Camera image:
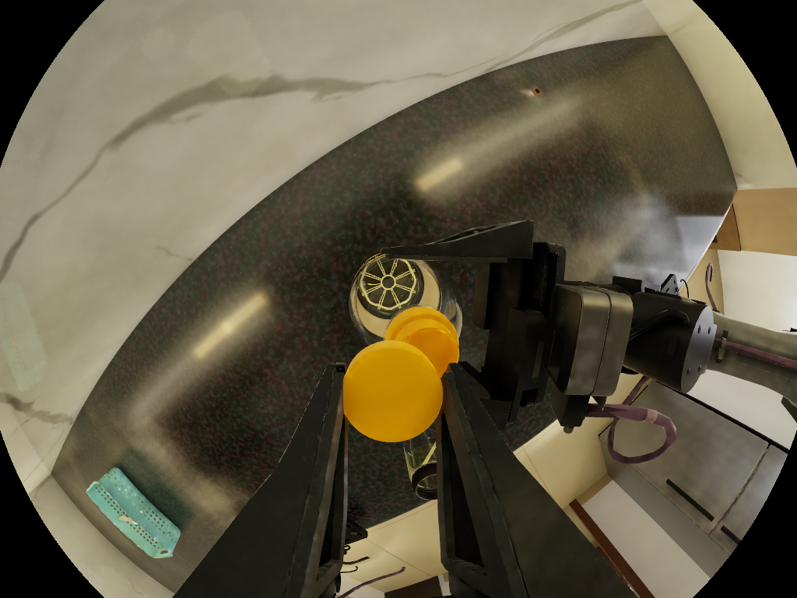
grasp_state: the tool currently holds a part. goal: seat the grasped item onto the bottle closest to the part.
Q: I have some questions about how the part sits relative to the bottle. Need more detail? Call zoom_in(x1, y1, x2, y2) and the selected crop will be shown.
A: zoom_in(280, 250, 500, 470)
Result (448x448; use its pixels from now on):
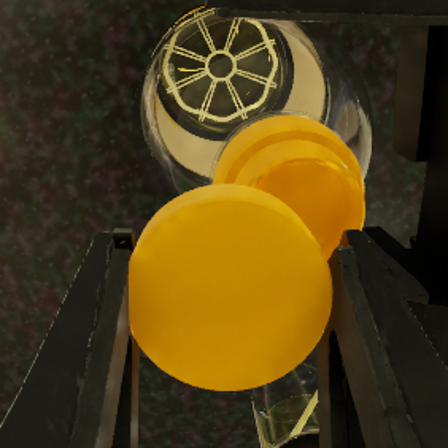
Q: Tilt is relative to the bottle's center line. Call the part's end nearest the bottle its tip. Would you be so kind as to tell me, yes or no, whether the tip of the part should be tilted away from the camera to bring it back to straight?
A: No
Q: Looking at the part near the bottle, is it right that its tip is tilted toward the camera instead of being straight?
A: No
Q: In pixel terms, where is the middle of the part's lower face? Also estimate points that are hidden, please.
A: (225, 275)
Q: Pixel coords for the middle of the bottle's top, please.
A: (302, 217)
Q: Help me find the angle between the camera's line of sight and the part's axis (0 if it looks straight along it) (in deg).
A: 16°
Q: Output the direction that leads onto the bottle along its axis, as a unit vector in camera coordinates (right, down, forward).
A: [-0.10, -0.16, 0.98]
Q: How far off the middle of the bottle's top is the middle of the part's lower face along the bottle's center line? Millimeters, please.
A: 19.9 mm
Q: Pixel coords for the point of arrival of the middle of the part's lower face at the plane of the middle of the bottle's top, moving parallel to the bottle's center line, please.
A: (218, 229)
